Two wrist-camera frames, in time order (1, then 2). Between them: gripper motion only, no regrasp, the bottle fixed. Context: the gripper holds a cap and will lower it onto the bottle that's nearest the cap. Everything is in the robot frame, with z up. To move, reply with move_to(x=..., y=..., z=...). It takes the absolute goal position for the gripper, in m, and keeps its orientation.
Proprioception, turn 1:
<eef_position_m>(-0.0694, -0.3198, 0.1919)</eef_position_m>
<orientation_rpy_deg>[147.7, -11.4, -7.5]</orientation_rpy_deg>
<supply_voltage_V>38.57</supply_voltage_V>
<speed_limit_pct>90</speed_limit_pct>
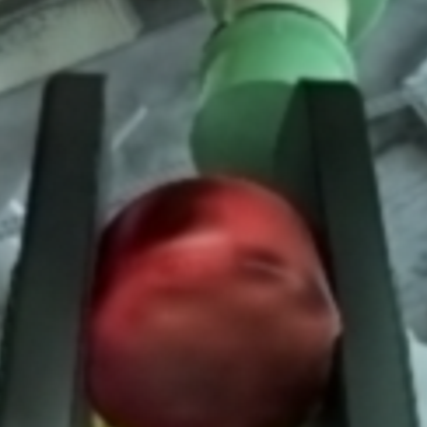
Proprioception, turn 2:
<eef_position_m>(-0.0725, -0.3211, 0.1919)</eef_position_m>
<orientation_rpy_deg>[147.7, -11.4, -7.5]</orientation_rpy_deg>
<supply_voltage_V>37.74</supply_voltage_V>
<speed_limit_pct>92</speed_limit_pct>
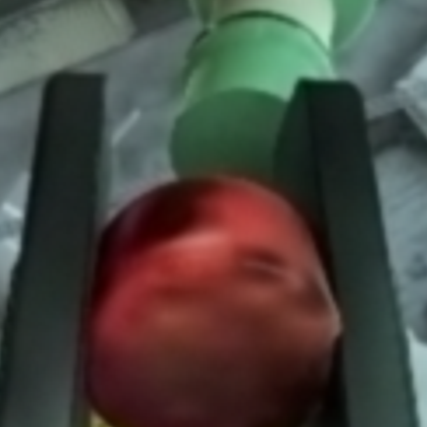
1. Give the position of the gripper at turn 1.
(-0.0694, -0.3198, 0.1919)
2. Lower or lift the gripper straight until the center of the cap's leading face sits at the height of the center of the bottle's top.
move_to(x=-0.0725, y=-0.3211, z=0.1670)
